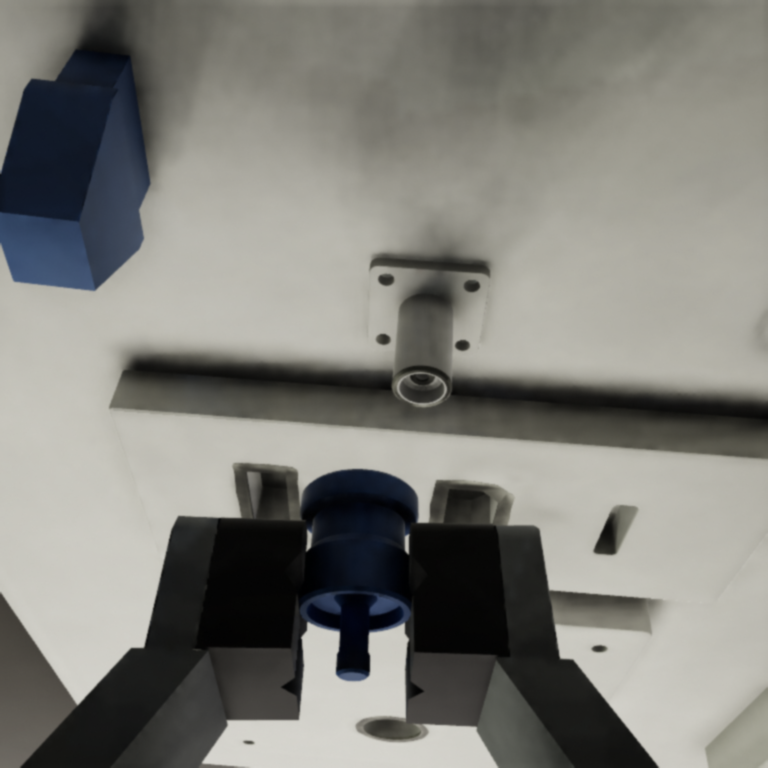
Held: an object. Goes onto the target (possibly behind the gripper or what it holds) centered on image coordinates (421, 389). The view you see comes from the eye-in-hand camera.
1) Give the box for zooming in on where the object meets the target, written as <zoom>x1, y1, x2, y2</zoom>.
<zoom>210, 338, 640, 768</zoom>
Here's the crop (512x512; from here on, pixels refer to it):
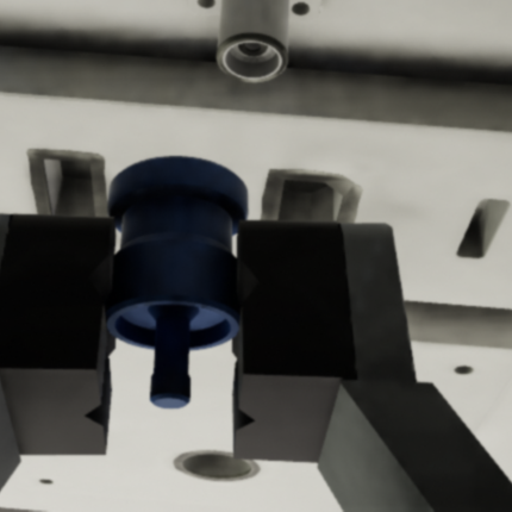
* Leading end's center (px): (178, 189)
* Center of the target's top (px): (252, 60)
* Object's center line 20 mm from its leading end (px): (171, 377)
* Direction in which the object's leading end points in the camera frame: [0.02, -0.79, 0.61]
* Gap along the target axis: 17 mm
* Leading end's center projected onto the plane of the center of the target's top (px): (191, 66)

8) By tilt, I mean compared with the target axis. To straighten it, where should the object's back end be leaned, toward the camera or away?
It should be leaned toward the camera.

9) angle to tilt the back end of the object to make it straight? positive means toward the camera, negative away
+3.7°

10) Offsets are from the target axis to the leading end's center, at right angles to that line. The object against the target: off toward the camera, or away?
away

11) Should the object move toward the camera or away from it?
toward

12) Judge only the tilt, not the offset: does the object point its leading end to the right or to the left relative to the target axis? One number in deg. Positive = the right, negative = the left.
-3.2

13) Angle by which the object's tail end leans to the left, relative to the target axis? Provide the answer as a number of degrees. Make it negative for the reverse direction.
-3.2
